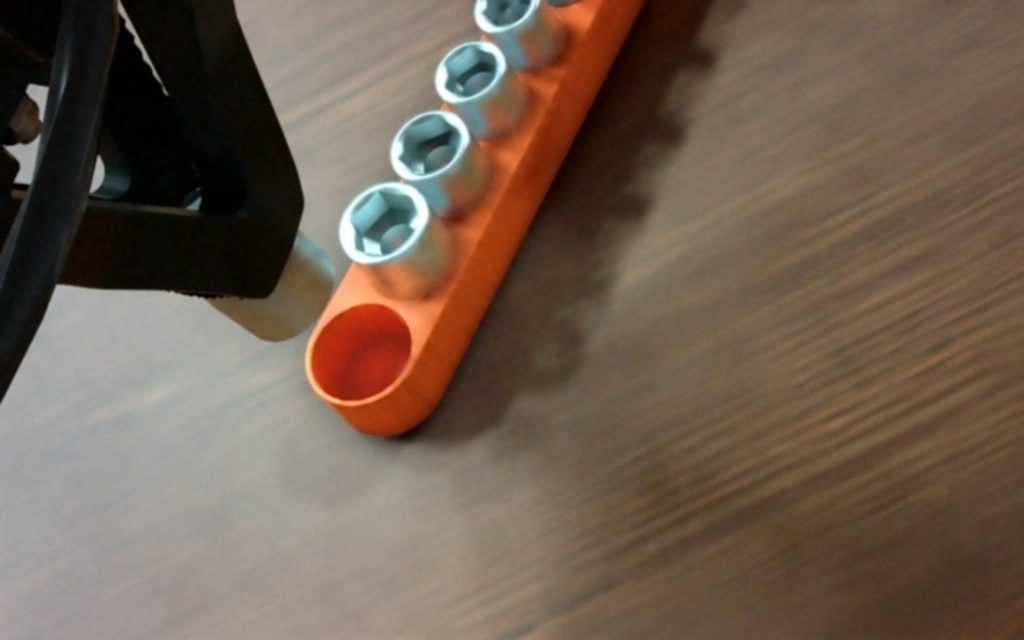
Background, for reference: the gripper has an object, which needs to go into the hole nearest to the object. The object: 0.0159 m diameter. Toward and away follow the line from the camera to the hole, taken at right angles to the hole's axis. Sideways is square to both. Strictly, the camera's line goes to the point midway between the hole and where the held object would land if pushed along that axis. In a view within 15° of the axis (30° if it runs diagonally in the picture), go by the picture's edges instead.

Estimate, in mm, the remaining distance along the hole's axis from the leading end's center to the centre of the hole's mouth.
18 mm
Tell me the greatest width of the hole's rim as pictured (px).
108 px
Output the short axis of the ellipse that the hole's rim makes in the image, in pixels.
87 px
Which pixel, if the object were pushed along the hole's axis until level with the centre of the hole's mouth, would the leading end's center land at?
[340, 348]
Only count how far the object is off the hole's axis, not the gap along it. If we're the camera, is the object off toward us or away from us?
away from us
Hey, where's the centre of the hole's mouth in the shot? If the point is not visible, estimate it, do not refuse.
[360, 351]
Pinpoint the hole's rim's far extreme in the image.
[332, 319]
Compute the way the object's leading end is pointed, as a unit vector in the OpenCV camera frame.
[0.52, 0.41, 0.74]
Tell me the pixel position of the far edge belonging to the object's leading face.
[266, 263]
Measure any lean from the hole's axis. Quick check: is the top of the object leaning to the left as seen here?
Yes.
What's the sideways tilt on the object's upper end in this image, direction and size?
Left, 9°
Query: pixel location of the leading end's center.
[291, 293]
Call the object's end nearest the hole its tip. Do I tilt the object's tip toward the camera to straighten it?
No.
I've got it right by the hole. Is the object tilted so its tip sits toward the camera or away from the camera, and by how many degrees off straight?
Tip toward the camera, 7°
